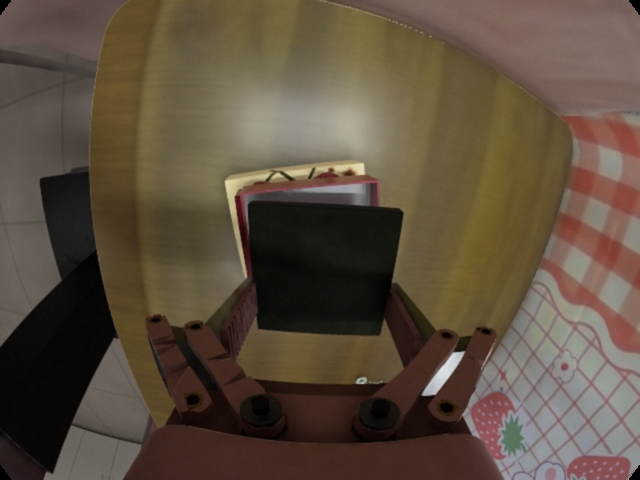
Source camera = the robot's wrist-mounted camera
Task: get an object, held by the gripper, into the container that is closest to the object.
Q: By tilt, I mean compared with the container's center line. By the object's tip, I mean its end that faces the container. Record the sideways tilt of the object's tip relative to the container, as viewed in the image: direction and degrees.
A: Right, 12°

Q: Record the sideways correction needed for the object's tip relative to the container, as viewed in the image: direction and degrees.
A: Left, 12°

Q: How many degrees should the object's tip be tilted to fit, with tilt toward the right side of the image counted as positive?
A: -12°

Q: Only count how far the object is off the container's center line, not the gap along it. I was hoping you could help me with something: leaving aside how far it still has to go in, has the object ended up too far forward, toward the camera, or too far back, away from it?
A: back

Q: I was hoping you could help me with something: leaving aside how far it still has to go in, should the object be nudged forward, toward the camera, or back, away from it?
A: forward

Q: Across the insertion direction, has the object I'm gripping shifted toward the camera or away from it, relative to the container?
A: It has shifted away from the camera.

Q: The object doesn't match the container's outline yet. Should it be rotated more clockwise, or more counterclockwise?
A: It should be rotated more counterclockwise.

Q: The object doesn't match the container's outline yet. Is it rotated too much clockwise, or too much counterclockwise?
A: It's rotated too much clockwise.
